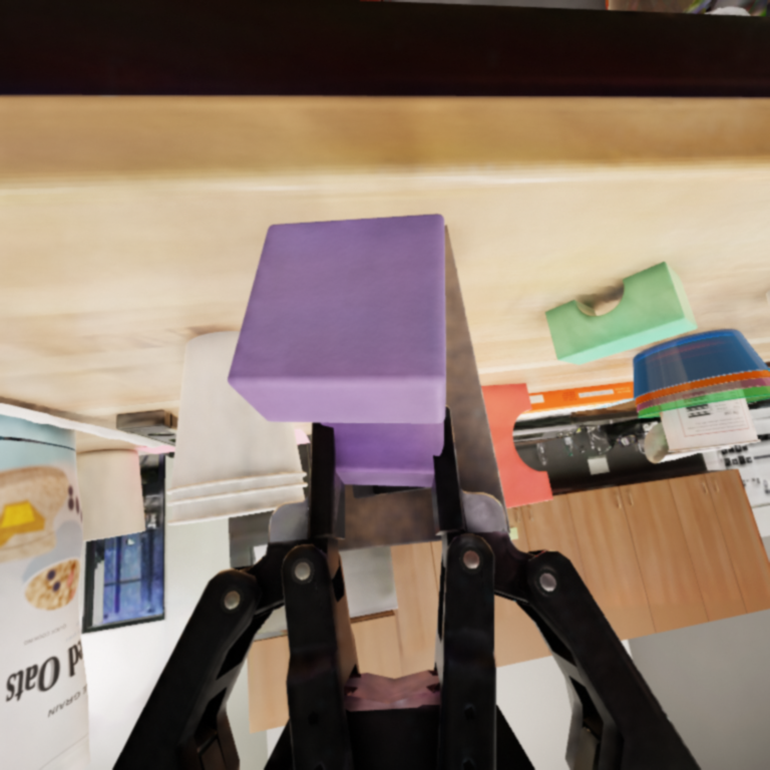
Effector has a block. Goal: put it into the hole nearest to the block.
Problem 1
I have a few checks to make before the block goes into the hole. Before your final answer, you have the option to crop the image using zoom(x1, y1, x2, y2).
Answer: zoom(110, 200, 500, 590)
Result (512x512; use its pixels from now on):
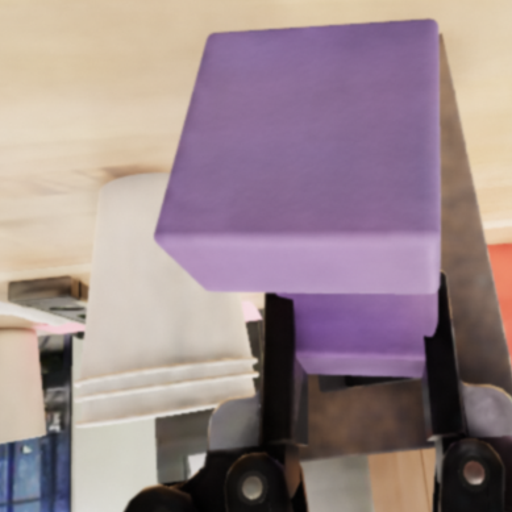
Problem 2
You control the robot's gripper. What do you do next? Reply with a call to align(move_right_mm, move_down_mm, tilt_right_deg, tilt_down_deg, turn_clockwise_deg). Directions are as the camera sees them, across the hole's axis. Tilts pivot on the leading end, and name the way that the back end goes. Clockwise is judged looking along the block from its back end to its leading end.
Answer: align(-2.6, 1.8, -8, 15, -9)
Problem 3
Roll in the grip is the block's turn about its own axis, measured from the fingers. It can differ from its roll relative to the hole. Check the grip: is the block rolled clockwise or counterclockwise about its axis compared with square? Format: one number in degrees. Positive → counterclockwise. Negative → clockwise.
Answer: -6
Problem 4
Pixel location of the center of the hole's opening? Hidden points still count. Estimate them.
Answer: [373, 314]
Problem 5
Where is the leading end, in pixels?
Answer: [367, 304]
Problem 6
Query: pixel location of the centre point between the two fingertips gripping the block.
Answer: [356, 282]
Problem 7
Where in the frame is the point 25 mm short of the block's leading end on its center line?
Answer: [354, 265]
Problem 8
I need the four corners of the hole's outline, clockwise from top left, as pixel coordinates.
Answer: [304, 261], [426, 236], [450, 375], [319, 393]
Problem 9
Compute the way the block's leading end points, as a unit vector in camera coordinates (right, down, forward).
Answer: [0.13, 0.45, 0.88]
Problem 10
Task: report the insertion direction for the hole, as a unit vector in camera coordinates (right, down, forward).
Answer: [0.28, 0.19, 0.94]
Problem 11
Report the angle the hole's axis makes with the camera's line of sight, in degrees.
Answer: 15
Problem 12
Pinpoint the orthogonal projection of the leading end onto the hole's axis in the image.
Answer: [358, 311]
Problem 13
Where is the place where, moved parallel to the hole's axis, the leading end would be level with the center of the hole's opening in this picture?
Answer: [381, 308]
